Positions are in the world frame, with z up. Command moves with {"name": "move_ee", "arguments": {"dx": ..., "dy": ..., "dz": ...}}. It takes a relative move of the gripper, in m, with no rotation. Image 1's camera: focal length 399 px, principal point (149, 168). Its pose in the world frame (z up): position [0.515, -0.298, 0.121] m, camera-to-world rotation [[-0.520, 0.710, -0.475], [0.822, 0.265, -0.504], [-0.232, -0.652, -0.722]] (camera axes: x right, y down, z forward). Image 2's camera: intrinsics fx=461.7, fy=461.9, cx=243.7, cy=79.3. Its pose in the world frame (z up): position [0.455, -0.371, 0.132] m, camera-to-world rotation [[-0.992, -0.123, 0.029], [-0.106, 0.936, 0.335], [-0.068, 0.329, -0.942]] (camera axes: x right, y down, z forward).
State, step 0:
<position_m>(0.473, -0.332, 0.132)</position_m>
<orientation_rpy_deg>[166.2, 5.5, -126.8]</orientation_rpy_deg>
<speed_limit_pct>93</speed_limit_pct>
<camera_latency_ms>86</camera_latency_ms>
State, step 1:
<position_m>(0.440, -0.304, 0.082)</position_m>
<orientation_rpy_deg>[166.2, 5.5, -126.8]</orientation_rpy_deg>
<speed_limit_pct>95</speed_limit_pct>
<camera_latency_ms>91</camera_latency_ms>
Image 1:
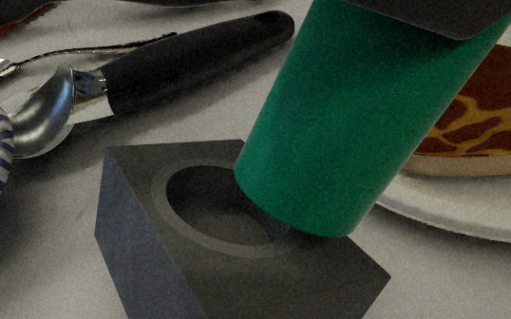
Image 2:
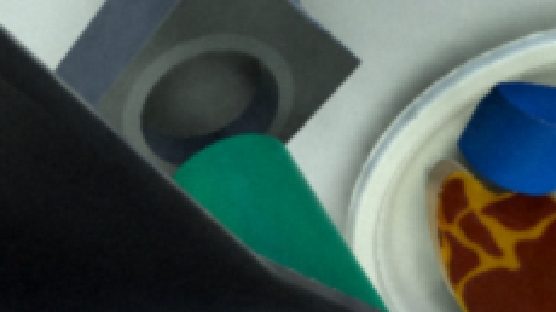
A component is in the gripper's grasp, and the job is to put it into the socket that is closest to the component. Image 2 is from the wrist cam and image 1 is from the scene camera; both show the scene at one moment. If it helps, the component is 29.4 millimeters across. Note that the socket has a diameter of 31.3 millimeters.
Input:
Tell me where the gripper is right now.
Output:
(0.440, -0.304, 0.082)

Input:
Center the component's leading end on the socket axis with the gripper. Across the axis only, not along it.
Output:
{"name": "move_ee", "arguments": {"dx": 0.002, "dy": -0.013, "dz": 0.004}}

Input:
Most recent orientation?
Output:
[166.2, 5.5, -126.8]

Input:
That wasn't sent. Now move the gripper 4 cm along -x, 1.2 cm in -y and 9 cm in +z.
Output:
{"name": "move_ee", "arguments": {"dx": -0.040, "dy": -0.012, "dz": 0.090}}
